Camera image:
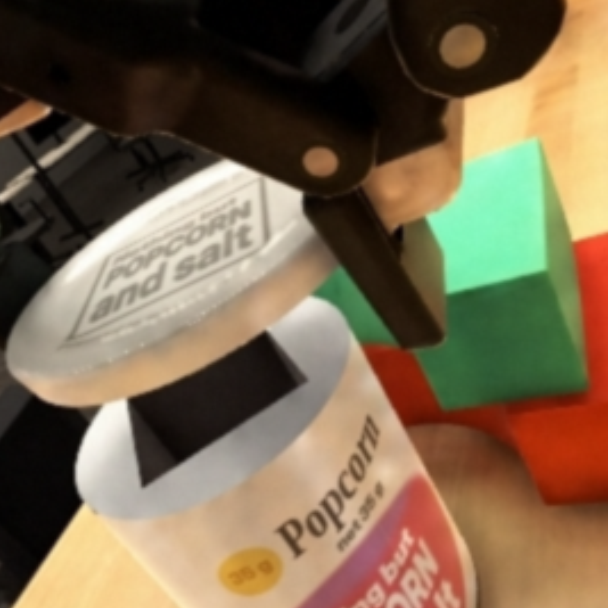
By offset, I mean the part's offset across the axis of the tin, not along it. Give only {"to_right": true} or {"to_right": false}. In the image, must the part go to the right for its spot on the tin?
{"to_right": false}

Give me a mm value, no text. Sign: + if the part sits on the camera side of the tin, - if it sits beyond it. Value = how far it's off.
11.9
